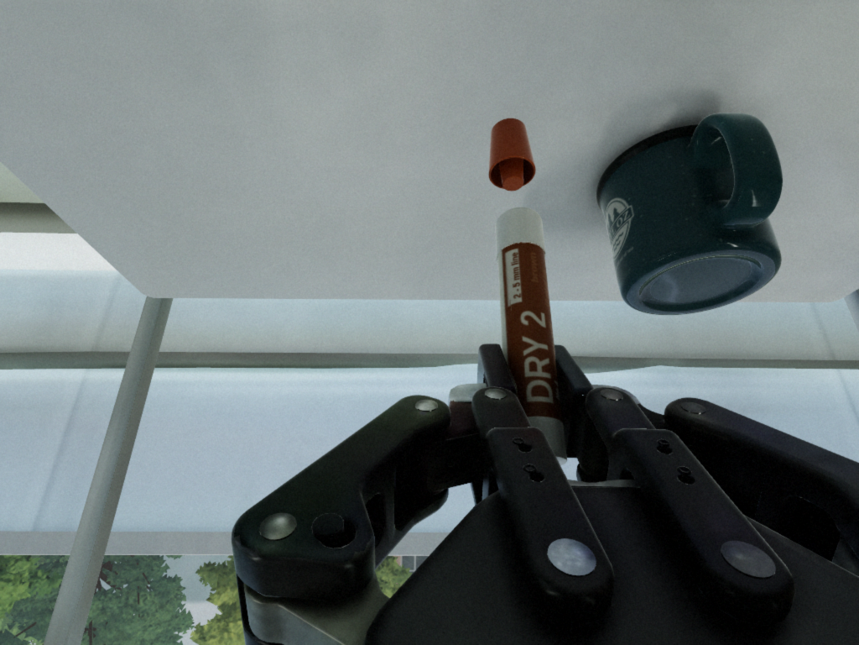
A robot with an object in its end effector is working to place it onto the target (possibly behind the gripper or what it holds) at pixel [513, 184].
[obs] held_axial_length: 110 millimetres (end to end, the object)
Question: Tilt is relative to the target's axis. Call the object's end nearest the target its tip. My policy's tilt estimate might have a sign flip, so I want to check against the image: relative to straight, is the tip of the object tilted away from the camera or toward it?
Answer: The tip is tilted away from the camera.
